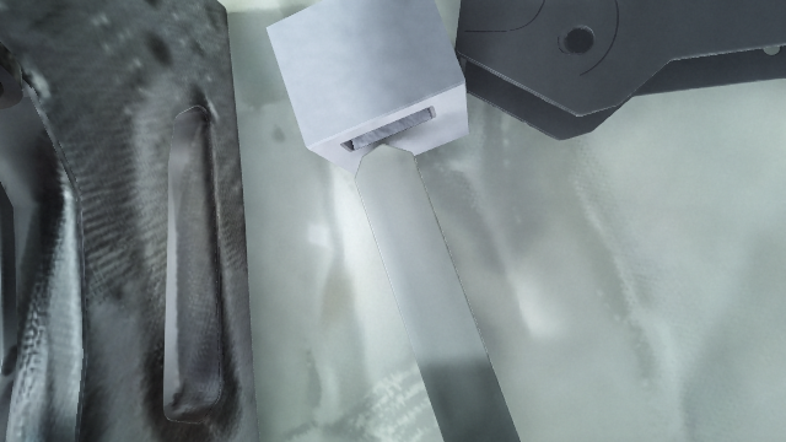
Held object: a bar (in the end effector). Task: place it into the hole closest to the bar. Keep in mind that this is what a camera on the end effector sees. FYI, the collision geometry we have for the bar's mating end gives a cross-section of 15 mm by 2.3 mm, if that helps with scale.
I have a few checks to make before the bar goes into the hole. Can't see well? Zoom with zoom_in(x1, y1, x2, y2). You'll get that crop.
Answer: zoom_in(150, 70, 520, 440)
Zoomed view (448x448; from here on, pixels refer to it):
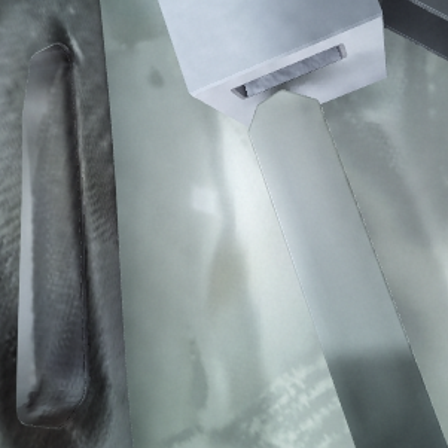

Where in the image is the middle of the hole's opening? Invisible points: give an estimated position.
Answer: (289, 73)

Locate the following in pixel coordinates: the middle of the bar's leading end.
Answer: (273, 94)

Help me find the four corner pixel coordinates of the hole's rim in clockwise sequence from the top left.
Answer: (233, 88), (339, 44), (343, 57), (245, 98)

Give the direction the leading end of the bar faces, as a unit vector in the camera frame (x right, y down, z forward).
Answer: [-0.32, -0.93, 0.15]

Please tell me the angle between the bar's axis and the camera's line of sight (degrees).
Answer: 72°

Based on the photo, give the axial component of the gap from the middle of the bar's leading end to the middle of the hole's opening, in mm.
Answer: 1.7 mm

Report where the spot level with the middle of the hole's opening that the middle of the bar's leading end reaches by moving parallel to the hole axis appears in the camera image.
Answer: (270, 86)

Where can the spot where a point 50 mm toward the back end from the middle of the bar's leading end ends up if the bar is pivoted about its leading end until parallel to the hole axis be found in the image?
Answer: (362, 345)

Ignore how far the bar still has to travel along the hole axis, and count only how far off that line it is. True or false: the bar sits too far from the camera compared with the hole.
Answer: True

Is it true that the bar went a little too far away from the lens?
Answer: Yes

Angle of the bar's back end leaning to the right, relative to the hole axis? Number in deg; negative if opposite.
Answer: 0

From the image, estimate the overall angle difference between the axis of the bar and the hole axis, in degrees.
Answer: 2°
